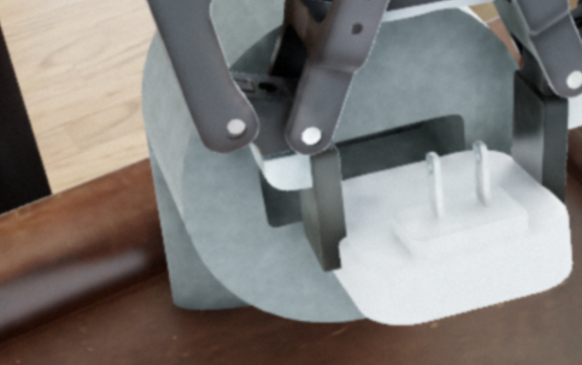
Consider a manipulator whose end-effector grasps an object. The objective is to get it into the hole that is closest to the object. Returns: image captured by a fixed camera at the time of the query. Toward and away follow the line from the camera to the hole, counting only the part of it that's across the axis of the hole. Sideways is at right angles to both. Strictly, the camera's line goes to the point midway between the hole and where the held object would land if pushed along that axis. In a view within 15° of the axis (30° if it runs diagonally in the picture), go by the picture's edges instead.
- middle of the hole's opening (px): (366, 170)
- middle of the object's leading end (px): (408, 195)
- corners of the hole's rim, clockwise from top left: (257, 160), (464, 110), (466, 179), (267, 230)
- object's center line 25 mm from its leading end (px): (436, 225)
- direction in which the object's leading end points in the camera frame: [-0.32, -0.36, 0.88]
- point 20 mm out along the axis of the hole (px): (389, 204)
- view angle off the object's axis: 27°
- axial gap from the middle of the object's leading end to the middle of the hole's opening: 3 mm
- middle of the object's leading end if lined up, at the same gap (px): (370, 176)
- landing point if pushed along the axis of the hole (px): (404, 190)
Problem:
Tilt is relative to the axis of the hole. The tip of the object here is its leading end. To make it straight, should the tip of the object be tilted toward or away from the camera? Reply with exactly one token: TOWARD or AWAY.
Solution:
TOWARD
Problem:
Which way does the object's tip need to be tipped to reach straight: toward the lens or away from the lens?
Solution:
Toward the lens, by 11°.
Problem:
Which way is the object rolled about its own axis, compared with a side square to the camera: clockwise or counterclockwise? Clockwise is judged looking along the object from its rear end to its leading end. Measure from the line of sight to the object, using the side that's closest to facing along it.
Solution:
clockwise
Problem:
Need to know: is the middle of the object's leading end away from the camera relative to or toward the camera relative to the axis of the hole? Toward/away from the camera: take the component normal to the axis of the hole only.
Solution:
away
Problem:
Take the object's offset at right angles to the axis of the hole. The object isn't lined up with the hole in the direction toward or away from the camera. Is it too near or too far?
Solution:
Too far
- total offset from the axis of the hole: 15 mm
